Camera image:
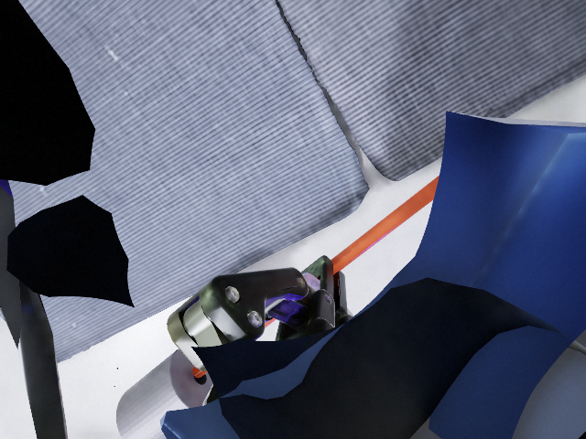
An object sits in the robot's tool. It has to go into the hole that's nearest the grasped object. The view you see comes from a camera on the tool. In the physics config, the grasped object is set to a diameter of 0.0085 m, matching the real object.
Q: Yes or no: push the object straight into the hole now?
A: No. Shift the object 3.8 mm down in the image and 1.8 mm farther from the camera. Then slide it straight in.
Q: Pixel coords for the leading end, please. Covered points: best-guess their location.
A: (197, 372)
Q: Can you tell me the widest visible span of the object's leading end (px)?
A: 13 px
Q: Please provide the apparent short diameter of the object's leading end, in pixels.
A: 9 px
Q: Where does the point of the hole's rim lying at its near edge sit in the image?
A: (195, 380)
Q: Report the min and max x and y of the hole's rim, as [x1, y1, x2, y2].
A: [193, 368, 206, 384]
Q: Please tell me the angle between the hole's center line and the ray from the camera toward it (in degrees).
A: 48°
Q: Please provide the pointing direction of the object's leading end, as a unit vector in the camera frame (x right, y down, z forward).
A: [-0.73, 0.62, 0.29]
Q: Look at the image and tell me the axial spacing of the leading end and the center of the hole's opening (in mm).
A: 1.5 mm
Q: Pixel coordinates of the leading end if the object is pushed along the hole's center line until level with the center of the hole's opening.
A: (195, 373)
